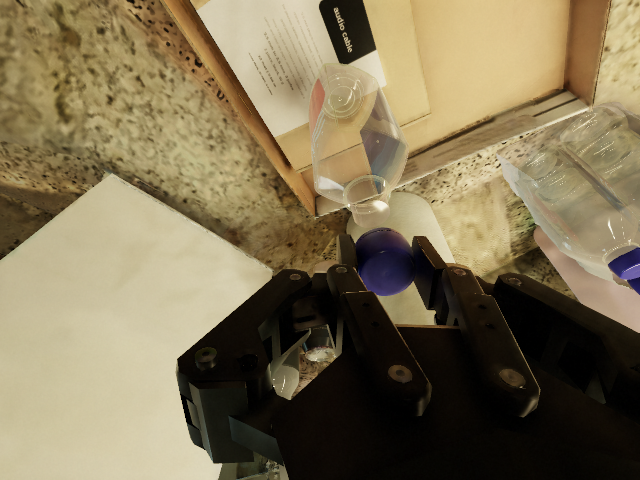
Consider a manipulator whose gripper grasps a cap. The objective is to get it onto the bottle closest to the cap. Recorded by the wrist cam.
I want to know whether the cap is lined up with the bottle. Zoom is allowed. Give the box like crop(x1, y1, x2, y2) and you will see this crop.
crop(310, 140, 480, 310)
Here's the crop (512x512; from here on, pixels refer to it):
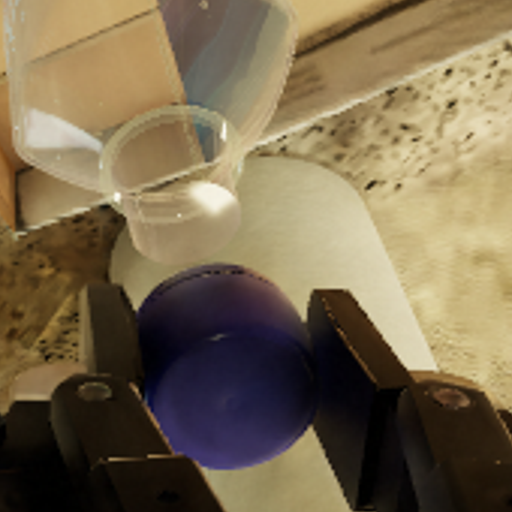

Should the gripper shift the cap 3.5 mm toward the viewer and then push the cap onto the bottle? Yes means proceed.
No. That move goes the wrong way. Swing the cap's tail end 19 deg away from the viewer, pivoting on its leading end. Shift the cap 3.5 mm away from the viewer. Then guide it straight on.
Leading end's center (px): [211, 334]
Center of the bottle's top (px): [185, 225]
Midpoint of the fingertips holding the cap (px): [214, 331]
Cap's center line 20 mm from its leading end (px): [231, 398]
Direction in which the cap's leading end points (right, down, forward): [0.01, -0.48, 0.88]
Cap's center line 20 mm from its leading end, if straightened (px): [235, 425]
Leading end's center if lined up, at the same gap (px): [217, 346]
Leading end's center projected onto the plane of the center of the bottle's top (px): [180, 213]
